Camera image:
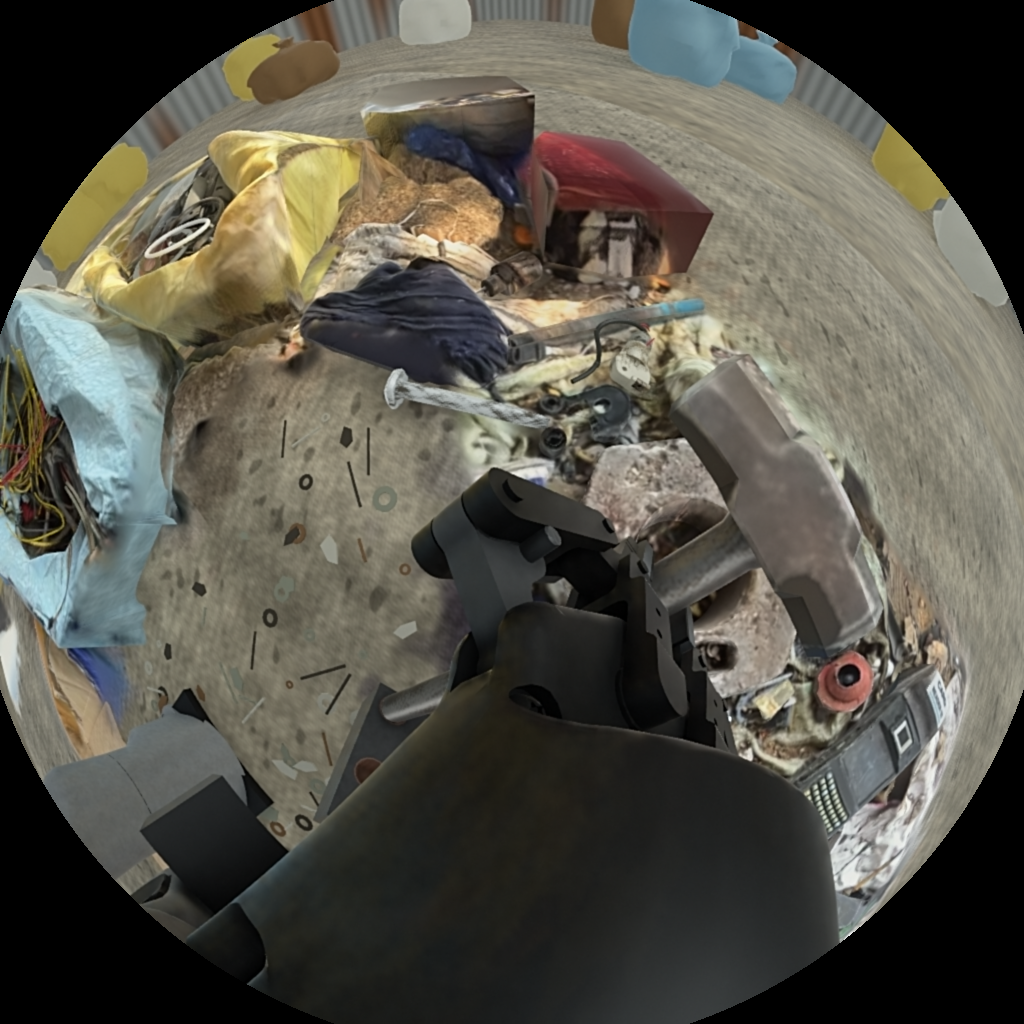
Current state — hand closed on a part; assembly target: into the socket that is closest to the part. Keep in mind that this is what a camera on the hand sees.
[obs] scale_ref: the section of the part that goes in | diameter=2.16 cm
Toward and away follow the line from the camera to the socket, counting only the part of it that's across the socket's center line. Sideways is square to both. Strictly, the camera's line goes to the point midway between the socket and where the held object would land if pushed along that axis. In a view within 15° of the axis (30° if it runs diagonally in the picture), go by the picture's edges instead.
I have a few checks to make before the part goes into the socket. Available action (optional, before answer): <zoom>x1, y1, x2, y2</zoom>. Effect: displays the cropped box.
<zoom>350, 640, 450, 740</zoom>
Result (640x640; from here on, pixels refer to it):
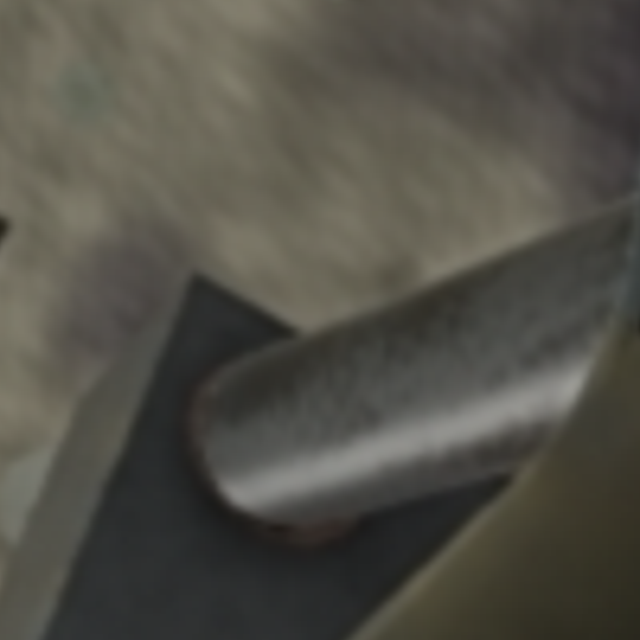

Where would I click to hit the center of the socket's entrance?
(284, 448)

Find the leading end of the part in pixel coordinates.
(275, 443)

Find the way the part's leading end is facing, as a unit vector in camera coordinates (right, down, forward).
[-0.69, 0.54, 0.48]

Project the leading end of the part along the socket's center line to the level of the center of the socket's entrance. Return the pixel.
(259, 457)

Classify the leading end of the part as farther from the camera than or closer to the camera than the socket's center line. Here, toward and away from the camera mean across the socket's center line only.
closer

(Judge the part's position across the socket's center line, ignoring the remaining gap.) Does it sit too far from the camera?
No.

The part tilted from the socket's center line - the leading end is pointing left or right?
left

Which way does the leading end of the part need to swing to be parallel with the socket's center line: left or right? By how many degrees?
11° right

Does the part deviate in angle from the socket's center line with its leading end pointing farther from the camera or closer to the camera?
farther

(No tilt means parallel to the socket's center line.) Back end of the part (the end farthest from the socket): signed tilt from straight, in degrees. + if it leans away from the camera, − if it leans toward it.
-5°
